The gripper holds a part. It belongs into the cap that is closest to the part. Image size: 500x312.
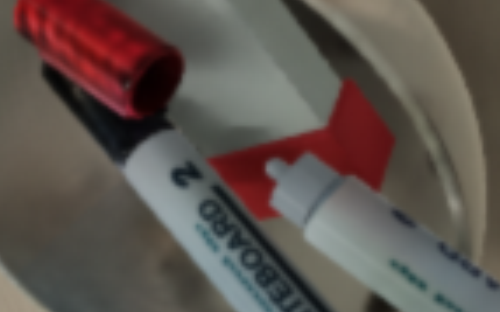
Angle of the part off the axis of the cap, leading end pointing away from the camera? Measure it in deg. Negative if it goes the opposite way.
-7
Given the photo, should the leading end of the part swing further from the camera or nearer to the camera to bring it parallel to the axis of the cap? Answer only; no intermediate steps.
Further
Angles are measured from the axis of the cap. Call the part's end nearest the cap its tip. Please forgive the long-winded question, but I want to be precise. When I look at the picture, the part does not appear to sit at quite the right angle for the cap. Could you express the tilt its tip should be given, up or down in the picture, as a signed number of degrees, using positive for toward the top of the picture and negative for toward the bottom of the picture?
-2°
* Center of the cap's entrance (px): (158, 84)
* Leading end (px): (268, 162)
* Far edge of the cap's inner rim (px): (172, 94)
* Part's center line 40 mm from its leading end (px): (456, 301)
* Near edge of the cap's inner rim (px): (142, 73)
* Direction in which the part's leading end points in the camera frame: [-0.80, -0.58, 0.17]
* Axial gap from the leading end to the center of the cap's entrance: 26.7 mm
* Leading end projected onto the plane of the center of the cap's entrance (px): (155, 84)
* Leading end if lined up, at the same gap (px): (270, 161)
